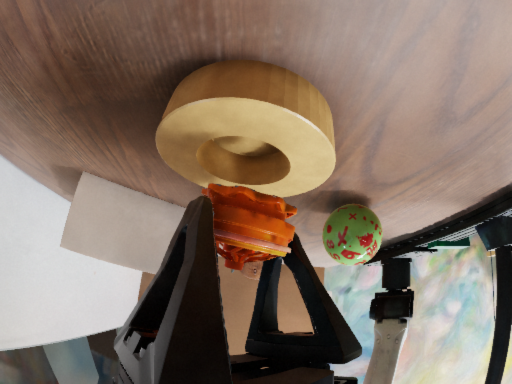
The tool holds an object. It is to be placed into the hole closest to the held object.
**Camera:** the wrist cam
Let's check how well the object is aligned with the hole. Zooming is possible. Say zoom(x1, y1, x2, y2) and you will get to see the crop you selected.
zoom(140, 70, 340, 270)
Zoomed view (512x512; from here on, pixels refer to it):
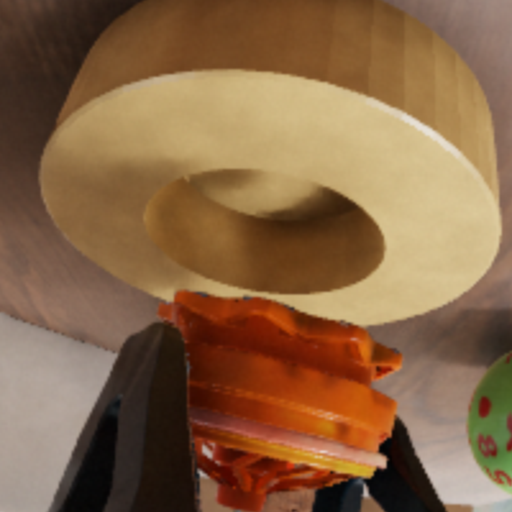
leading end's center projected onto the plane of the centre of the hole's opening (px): (293, 238)
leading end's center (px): (280, 333)
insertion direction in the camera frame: [0.12, -0.92, 0.39]
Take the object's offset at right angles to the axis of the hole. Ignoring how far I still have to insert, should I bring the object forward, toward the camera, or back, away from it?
I should bring it back.
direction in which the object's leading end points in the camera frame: [0.22, -0.94, 0.25]
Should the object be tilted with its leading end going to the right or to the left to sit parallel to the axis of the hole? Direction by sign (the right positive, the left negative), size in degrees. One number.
-5.4
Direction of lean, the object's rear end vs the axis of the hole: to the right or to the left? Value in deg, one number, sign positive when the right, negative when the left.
-5.4
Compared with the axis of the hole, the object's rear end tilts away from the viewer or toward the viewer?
away
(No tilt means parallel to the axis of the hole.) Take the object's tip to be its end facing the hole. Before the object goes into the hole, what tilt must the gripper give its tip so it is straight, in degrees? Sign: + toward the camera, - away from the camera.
-8.6°
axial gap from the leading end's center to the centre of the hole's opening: 22 mm
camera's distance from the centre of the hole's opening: 12.9 cm
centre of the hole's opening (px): (263, 242)
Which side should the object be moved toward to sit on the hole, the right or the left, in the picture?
left
